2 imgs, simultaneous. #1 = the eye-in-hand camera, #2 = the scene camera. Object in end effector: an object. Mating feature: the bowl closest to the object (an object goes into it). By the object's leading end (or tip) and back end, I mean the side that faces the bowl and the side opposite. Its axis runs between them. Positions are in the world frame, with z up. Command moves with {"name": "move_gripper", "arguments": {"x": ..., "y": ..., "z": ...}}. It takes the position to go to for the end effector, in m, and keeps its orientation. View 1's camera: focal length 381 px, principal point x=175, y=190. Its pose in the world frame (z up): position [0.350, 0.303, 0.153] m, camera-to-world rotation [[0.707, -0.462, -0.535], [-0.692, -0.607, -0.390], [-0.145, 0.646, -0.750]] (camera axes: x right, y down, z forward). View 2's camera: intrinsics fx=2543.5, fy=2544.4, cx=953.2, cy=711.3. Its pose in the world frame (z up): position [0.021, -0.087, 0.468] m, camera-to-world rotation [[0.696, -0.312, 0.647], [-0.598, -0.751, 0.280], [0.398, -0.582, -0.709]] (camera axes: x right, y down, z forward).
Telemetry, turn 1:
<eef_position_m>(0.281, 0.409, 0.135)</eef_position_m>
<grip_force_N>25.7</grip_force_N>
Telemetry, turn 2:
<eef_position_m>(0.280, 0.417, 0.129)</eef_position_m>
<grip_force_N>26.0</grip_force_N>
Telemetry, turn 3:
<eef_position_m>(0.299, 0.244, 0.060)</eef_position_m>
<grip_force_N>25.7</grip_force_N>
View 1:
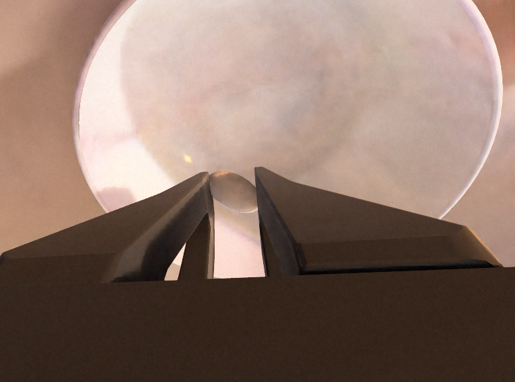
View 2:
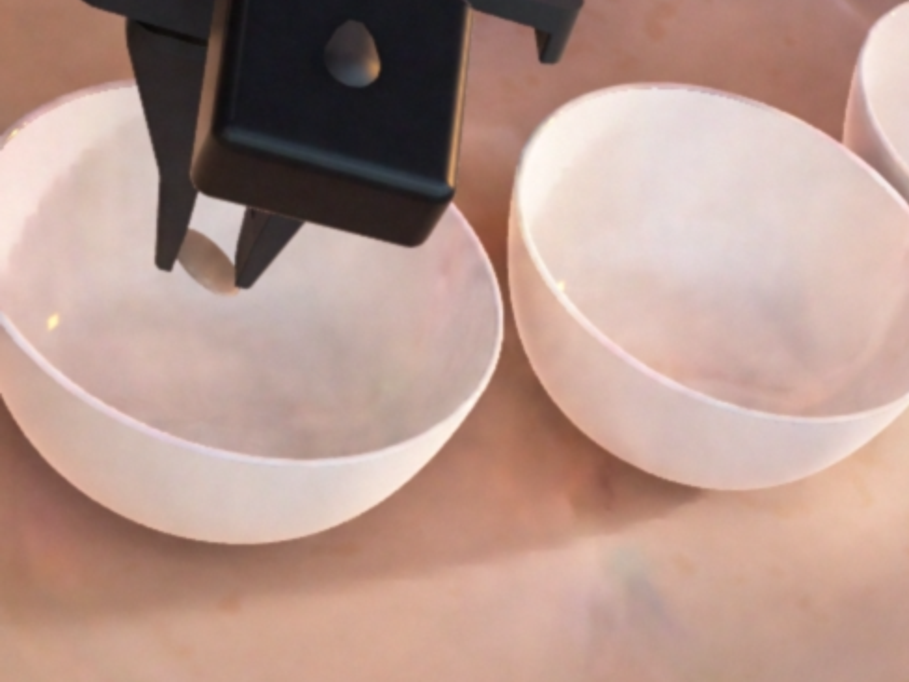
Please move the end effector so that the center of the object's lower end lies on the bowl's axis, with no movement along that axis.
{"name": "move_gripper", "arguments": {"x": 0.311, "y": 0.245, "z": 0.060}}

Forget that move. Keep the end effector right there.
{"name": "move_gripper", "arguments": {"x": 0.299, "y": 0.244, "z": 0.060}}

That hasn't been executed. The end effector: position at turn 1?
(0.281, 0.409, 0.135)

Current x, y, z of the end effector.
(0.299, 0.244, 0.060)

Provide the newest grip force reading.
25.7 N
